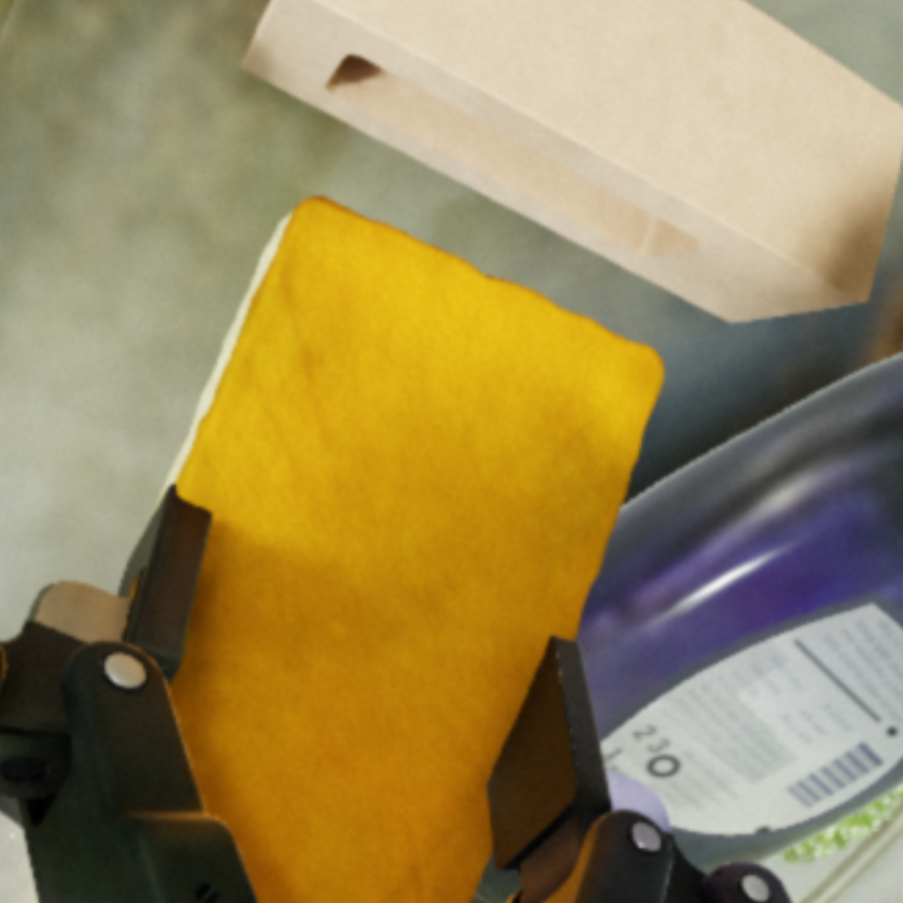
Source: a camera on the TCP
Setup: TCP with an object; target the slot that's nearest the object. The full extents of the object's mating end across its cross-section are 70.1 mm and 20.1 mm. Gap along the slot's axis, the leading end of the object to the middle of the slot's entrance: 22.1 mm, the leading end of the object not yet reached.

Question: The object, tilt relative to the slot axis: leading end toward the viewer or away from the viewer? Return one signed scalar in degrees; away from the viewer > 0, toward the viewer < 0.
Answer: +1
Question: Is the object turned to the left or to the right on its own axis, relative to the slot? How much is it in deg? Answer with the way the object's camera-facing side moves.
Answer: right, 2 degrees
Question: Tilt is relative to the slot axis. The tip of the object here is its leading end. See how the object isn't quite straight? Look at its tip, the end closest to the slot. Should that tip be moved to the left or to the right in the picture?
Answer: Right
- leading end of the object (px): (482, 280)
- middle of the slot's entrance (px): (513, 165)
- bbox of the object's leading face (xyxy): [300, 191, 656, 356]
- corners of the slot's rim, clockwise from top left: (349, 50), (706, 243), (646, 259), (320, 88)
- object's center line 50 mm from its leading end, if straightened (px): (365, 557)
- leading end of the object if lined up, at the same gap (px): (467, 277)
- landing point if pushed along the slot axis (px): (528, 166)
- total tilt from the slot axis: 2 degrees
